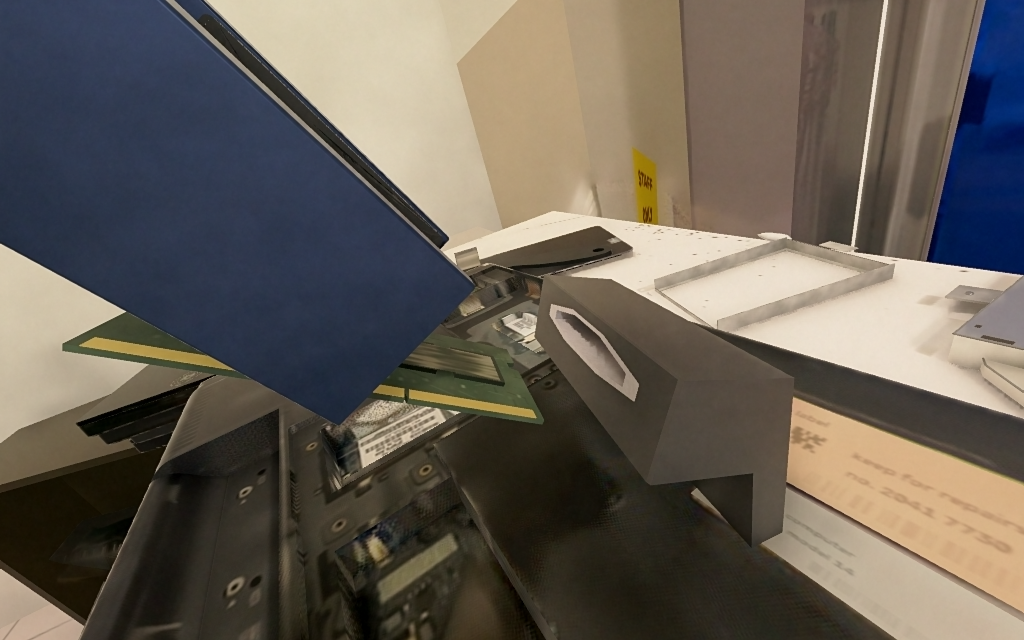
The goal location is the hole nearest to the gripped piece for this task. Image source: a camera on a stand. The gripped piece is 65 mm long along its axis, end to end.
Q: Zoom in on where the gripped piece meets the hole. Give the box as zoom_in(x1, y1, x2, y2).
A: zoom_in(350, 170, 730, 550)
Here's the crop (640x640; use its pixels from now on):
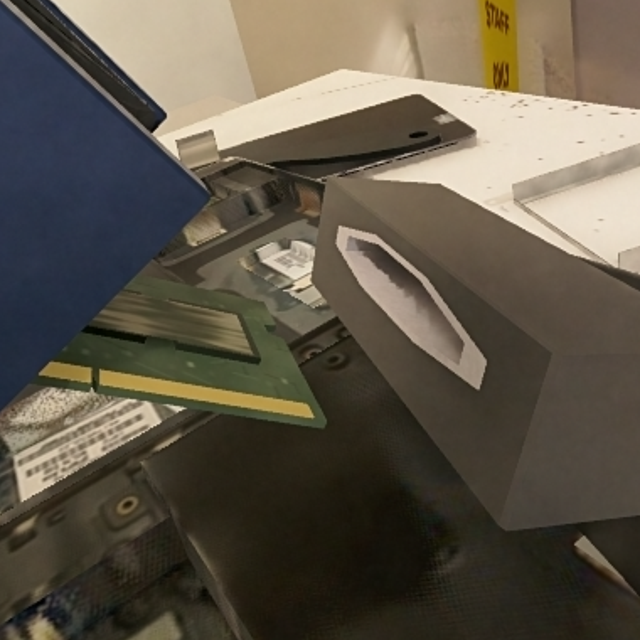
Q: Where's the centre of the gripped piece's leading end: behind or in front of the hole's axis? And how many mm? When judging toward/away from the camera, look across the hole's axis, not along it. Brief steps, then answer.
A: Leading end at [289, 355], hole at [394, 286]
Gap along the axis ≈ 12.7 mm
Pushed straight in, it lands at [380, 353]
Its miss has a component of 15.3 px away from the viewer
Scale that way ≈ 3.55 px/mm
Offset = 15.3 / 3.55 = 4.3 mm
So: behind, 4.3 mm
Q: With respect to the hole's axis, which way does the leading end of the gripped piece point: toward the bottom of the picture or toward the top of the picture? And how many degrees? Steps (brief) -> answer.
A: Leading end at [289, 355]
20 mm back along its center line: [132, 325]
If it were straight, that would be at [126, 359]
The difference has a component of 34.5 px toward the top of the picture
At about 8.69 px/mm, that's 34.5 / 8.69 = 4.0 mm
Its back end leans asin(4.0 / 20) = 12° that way, so its leading end points toward the bottom of the picture
So: down, 12 deg
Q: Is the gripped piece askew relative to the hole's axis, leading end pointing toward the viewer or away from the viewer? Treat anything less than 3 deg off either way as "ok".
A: away
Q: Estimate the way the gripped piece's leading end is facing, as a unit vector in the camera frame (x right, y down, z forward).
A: [0.91, 0.23, 0.34]
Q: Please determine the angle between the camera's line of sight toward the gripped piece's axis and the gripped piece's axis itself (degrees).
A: 67 deg
